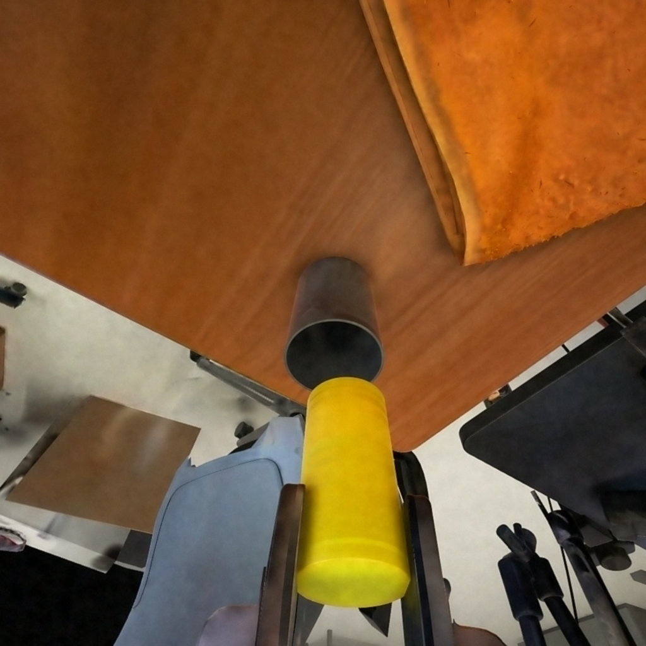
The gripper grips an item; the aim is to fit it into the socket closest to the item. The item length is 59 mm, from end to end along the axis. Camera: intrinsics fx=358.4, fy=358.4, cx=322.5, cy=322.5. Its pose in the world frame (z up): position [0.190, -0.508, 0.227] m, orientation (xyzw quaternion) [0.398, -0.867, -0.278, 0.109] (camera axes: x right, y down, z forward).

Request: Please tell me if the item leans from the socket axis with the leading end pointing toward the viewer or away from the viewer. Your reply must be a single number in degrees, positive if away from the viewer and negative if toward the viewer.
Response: 0
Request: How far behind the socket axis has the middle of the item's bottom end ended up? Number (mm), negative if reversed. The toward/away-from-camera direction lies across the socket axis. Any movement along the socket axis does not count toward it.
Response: 1.7
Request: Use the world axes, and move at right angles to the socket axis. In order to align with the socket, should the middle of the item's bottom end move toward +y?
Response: Yes
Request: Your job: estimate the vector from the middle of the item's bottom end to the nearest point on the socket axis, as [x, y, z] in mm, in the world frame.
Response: [4.4, 2.7, 0.0]
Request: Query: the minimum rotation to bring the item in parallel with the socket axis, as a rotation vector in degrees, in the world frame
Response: [0, 0, 0]
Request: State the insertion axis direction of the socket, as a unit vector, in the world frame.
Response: [0.00, 0.00, -1.00]
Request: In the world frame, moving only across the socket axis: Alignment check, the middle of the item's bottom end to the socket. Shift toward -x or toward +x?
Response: +x
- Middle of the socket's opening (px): x=333, y=360
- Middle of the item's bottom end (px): x=346, y=404
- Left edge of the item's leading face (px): x=307, y=404
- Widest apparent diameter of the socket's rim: 95 px
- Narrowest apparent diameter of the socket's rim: 73 px
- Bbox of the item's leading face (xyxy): [307, 376, 384, 430]
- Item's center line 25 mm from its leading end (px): x=347, y=462
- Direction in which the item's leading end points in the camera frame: [0.03, -0.57, 0.82]
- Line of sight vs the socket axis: 41°
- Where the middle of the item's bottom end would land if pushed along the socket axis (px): x=344, y=363
